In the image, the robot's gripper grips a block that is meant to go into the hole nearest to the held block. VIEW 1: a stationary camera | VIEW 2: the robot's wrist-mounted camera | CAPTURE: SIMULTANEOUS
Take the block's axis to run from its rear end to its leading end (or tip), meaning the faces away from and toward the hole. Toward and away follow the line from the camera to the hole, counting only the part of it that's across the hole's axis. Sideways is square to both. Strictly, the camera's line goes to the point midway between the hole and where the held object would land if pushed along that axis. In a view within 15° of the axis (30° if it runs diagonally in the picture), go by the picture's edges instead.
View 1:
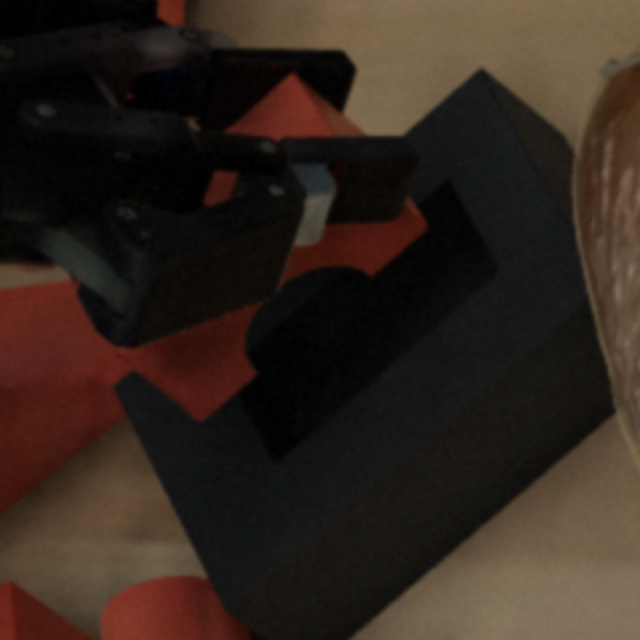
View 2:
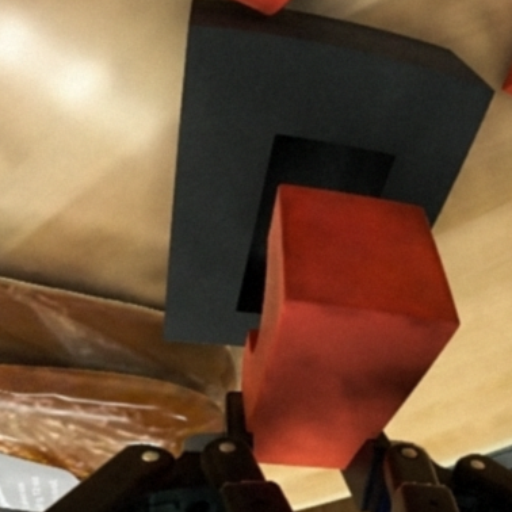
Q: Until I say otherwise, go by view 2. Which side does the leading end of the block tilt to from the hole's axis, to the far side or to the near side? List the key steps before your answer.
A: If it were straight, the block would be seen about 47° from end-on
It's seen about 48° from end-on
Its rear end leans 48 - 47 = 1° to the far side, so its leading end points to the near side
Answer: Near side

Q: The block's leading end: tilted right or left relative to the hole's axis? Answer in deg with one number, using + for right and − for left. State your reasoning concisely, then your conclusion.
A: Leading end at (319, 295)
30 mm back along its center line: (326, 382)
If it were straight, that would be at (334, 380)
The difference has a component of 8.2 px left
At about 3.89 px/mm, that's 8.2 / 3.89 = 2.1 mm
Its rear end leans asin(2.1 / 30) = 4° that way, so its leading end points right
Answer: 4

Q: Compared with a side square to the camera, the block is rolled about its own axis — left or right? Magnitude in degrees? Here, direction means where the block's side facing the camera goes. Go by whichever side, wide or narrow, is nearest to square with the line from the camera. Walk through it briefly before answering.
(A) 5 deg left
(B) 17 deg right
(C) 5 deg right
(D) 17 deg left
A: Across its leading end, its midline runs from (257, 288) to (378, 302)
Square to the camera, that would run from (257, 300) to (381, 290)
So it's rolled about 17° right
Answer: B

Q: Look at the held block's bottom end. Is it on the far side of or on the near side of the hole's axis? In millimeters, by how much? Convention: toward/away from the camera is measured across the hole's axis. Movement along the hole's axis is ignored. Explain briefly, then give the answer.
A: View 2: leading end at (319, 295), hole at (307, 241)
View 1: leading end at (286, 280), hole at (361, 321)
Let g be the gap along the axis, d the offset away from view 2's camera, and s the offset to the right in view 2
s ≈ 0.3 mm
In view 2 it looks 16.0 mm out along the axis: 0.65 g + 0.76 d = 16.0
In view 1 it looks 3.3 mm across the axis (down is positive): -0.99 d + 0.11 s = 3.3
Solving: g = 28.5 mm, d = -3.3 mm
Answer: 3.3 mm to the near side

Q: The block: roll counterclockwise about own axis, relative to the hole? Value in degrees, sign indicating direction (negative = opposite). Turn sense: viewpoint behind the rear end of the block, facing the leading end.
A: 3

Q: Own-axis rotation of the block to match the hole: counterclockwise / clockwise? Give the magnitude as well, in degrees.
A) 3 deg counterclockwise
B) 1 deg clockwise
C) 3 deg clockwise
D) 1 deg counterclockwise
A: C
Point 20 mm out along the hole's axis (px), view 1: (314, 285)
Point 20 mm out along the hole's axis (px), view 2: (316, 282)
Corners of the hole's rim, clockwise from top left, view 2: (274, 133), (396, 155), (328, 320), (235, 311)
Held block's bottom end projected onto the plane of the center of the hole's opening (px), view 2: (307, 233)
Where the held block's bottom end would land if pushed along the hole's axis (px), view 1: (353, 331)
